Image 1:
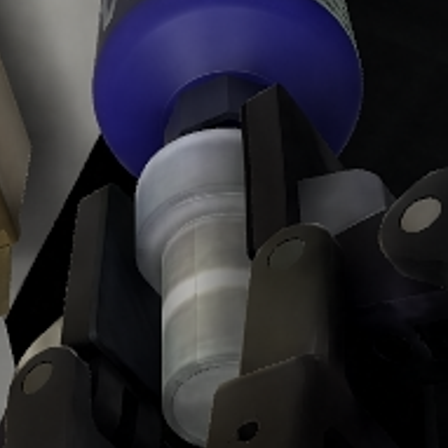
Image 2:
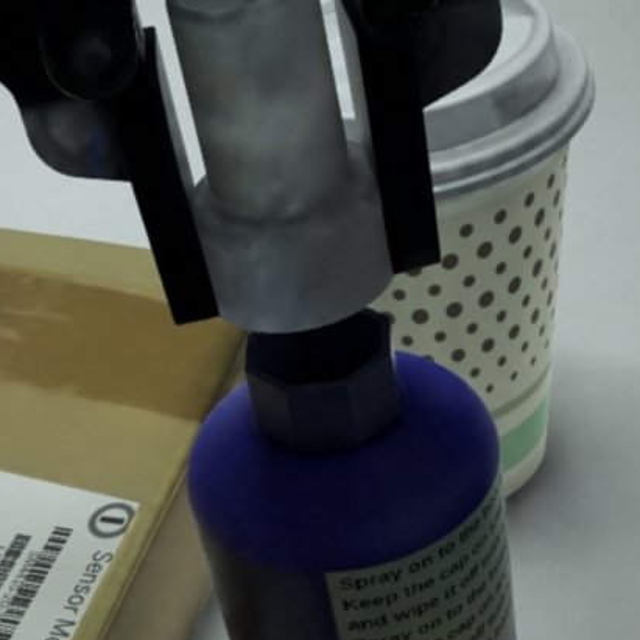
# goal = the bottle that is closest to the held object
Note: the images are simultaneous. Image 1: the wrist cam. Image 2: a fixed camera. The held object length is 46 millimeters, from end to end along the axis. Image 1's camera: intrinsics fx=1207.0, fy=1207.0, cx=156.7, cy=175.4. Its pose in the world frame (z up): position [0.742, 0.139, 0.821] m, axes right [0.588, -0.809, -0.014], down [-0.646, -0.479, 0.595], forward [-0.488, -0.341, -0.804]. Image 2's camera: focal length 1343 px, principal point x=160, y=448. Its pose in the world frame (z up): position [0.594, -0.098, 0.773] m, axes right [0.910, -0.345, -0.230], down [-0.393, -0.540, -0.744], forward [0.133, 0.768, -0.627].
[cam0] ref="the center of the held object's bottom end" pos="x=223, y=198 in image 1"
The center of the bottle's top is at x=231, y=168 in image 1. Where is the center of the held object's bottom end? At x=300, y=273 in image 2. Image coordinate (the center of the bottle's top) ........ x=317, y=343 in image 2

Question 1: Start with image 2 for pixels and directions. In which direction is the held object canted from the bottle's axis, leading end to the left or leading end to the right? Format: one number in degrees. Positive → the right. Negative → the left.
0.8

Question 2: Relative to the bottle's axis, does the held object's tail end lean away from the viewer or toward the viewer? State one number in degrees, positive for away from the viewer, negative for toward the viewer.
-1.1

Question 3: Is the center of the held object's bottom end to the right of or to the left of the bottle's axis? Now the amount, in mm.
left, 0.3 mm

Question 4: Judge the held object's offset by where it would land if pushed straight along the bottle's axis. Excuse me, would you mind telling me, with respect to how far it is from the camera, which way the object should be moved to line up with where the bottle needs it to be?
Nearer the camera

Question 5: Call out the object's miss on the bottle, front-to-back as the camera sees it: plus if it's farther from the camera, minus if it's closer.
+2.7 mm
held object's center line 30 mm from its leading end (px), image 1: x=229, y=328
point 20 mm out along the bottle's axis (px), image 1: x=236, y=242
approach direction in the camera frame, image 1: [0.01, -0.59, 0.80]
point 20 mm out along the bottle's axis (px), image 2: x=294, y=231
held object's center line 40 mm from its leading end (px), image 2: x=246, y=20
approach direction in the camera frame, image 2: [0.23, 0.74, 0.63]
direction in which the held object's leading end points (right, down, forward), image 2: [0.24, 0.73, 0.64]
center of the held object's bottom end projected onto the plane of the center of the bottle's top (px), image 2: x=312, y=333
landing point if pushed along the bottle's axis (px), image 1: x=221, y=158
